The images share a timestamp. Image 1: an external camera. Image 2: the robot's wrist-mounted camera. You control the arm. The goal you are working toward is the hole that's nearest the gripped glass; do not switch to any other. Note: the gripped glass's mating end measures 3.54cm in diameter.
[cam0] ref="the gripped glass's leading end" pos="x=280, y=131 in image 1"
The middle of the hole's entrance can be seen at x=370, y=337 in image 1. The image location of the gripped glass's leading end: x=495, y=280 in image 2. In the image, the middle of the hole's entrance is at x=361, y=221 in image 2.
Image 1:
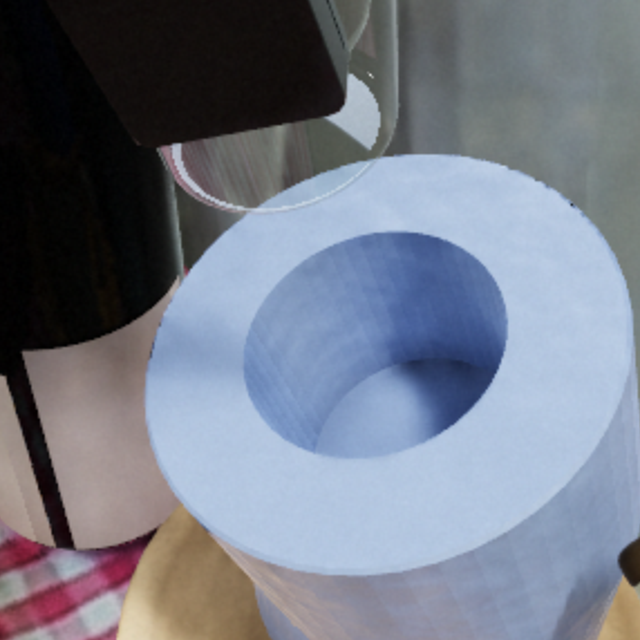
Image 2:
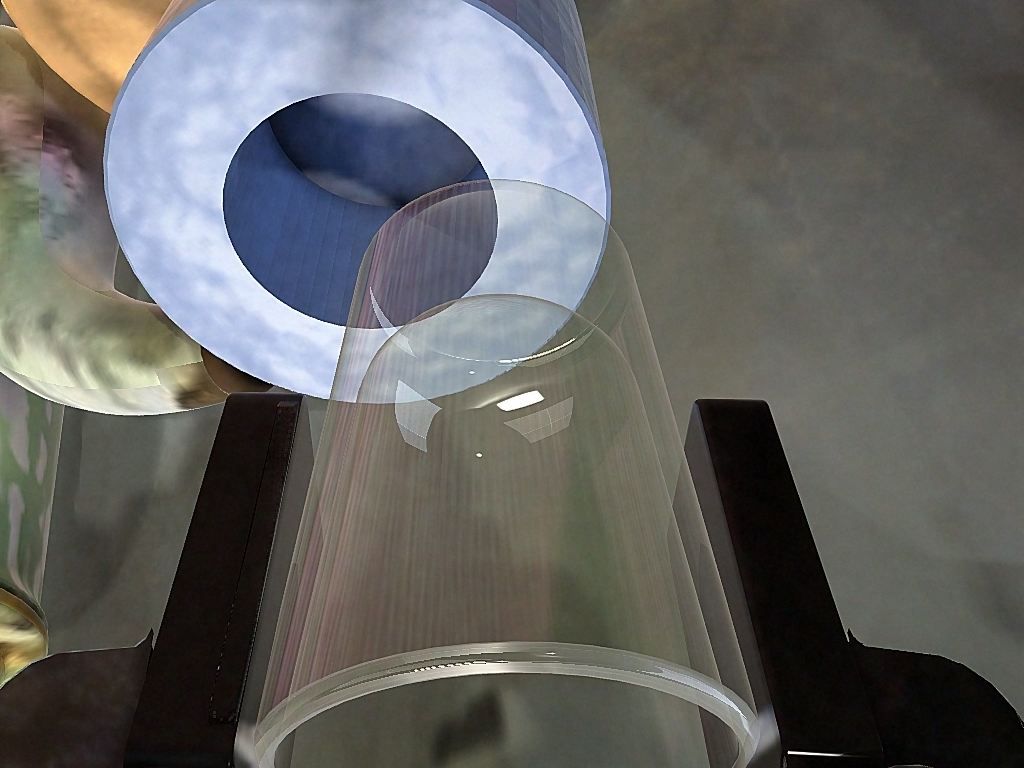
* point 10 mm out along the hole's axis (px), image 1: x=351, y=294
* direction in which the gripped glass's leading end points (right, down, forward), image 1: [0.20, 0.54, 0.82]
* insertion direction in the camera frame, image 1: [0.32, 0.53, 0.79]
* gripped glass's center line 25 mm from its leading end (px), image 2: x=499, y=455
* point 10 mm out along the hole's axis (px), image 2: x=354, y=263
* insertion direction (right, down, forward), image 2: [-0.02, -0.65, 0.76]
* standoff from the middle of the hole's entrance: 22.8 mm
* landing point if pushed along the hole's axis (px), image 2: x=493, y=178
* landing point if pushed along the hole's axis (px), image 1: x=329, y=242

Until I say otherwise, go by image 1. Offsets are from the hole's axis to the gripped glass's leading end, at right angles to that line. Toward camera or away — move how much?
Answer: 18.7 mm toward the camera.

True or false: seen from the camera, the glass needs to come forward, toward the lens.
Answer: True

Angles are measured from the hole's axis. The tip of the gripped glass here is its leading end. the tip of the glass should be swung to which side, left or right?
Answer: right

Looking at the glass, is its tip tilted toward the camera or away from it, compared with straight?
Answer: away

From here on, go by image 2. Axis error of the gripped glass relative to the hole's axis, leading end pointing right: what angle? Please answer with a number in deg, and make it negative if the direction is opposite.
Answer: -1.1
